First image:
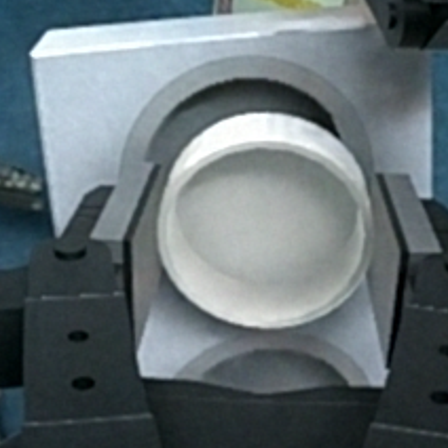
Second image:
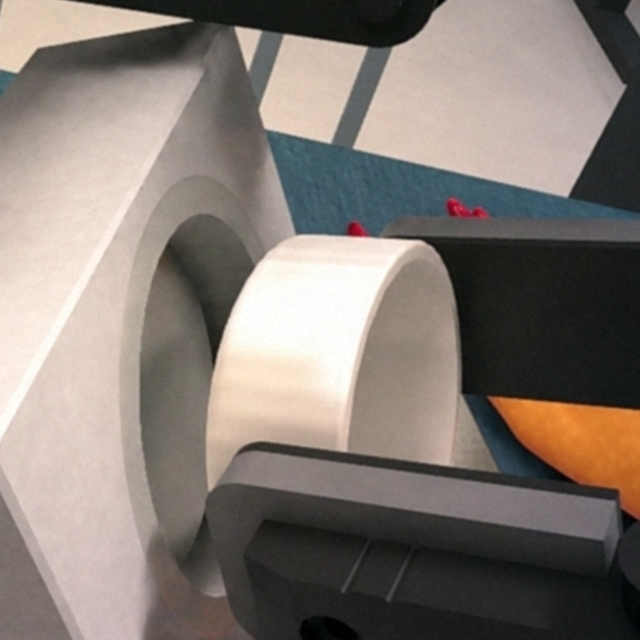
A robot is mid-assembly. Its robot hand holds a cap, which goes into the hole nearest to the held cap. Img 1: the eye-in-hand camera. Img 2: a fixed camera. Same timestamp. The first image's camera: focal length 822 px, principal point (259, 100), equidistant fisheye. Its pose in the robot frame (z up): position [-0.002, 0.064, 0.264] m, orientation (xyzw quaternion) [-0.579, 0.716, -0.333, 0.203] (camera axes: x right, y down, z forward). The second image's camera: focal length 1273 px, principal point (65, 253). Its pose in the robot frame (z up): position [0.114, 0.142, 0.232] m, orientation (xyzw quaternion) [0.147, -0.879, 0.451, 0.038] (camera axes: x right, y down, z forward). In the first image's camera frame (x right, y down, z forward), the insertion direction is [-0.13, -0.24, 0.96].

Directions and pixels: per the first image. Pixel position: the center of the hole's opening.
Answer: (248, 181)
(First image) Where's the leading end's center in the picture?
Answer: (267, 203)
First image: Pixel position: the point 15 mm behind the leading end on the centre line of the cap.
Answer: (264, 238)
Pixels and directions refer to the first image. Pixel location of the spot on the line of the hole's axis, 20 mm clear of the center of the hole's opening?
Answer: (261, 217)
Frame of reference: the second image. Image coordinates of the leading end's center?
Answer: (279, 403)
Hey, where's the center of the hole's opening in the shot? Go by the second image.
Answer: (219, 401)
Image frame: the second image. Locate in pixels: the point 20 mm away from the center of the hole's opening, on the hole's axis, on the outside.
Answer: (389, 397)
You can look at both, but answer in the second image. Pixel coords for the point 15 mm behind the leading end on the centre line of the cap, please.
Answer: (403, 422)
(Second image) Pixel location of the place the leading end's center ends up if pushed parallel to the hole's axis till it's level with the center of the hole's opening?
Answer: (232, 404)
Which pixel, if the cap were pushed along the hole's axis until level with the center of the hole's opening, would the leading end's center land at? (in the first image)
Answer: (263, 193)
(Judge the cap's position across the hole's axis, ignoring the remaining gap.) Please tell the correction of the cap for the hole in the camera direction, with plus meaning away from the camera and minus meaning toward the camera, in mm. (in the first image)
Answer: -3.7 mm
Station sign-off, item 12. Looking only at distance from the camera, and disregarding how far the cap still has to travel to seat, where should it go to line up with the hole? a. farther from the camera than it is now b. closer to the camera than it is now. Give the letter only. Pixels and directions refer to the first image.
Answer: b
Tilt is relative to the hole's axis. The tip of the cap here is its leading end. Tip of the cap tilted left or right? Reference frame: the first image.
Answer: Right
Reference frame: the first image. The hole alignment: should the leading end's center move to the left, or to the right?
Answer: left
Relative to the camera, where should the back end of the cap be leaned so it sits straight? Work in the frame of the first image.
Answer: Toward the camera
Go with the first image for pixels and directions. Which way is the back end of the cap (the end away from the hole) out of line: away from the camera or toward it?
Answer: Away from the camera
